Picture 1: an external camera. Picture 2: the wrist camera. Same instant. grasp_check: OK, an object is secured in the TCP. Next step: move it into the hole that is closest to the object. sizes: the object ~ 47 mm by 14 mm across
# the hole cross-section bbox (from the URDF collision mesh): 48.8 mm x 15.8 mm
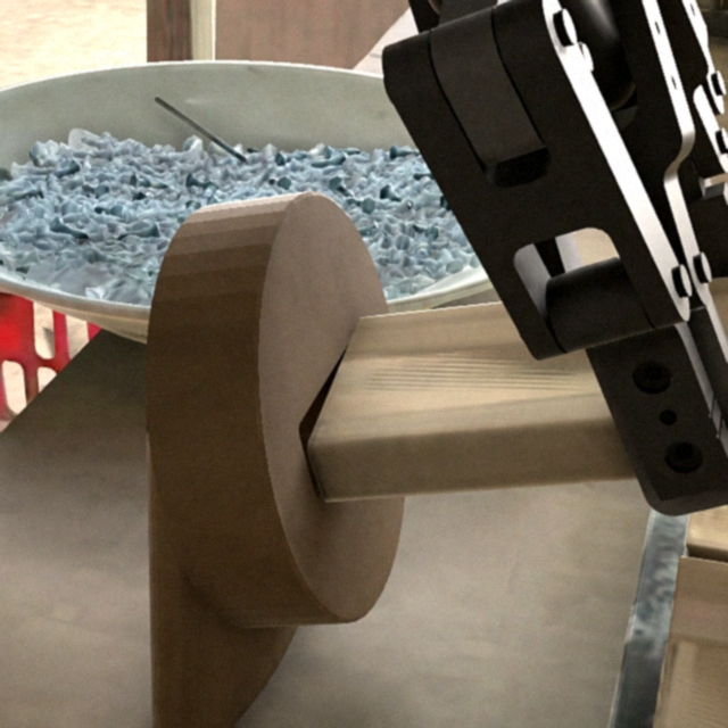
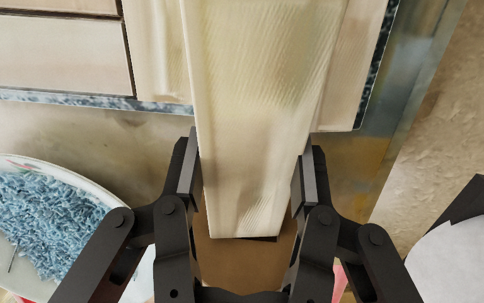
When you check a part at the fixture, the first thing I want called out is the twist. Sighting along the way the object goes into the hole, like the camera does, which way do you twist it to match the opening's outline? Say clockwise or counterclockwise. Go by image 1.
clockwise

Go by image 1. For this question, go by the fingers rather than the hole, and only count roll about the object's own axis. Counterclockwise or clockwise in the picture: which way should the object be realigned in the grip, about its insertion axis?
clockwise

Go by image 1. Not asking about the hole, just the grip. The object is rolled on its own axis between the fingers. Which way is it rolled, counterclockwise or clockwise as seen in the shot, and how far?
Counterclockwise, 6°

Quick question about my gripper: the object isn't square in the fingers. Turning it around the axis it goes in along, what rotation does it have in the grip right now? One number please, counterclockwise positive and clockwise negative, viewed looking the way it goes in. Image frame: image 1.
6°
